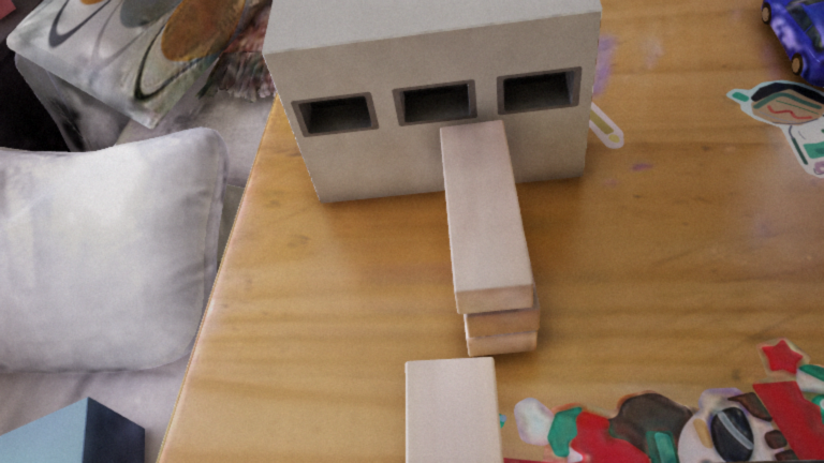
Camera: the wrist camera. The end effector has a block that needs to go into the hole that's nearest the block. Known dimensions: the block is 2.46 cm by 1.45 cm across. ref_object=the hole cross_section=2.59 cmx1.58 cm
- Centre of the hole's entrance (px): (435, 103)
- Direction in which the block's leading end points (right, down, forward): [-0.01, -0.82, 0.58]
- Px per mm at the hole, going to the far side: 2.0
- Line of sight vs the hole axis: 41 degrees
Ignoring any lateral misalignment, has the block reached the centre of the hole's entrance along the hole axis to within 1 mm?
No
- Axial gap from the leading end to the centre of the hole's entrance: 107 mm
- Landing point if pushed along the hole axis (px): (435, 116)
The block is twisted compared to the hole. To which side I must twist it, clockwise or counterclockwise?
Counterclockwise
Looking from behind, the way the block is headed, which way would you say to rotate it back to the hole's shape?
Counterclockwise.
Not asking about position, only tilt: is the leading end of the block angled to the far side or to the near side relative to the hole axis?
Near side
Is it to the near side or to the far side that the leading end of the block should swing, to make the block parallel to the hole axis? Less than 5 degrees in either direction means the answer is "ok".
ok
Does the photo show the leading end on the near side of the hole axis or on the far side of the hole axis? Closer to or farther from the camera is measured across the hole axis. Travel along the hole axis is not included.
Far side
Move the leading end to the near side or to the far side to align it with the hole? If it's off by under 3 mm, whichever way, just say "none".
Near side
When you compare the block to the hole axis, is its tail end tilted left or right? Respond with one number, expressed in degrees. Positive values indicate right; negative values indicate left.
0
